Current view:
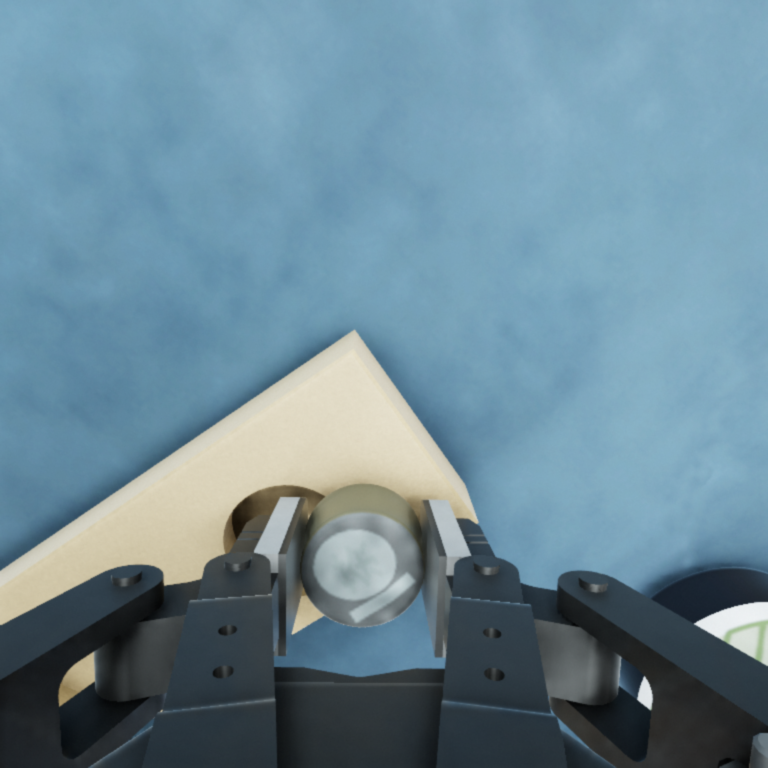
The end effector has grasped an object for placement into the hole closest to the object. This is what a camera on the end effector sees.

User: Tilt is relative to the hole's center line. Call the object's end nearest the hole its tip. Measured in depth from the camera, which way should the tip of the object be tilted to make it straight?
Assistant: Toward the camera

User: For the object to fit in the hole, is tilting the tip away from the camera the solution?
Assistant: No

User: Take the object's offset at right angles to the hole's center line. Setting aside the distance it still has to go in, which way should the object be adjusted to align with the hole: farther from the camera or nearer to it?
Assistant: Farther

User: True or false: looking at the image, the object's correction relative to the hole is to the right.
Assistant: False

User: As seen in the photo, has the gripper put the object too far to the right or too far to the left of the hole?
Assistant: It has put it too far to the right.

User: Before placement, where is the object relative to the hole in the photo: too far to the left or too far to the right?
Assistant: It's too far to the right.
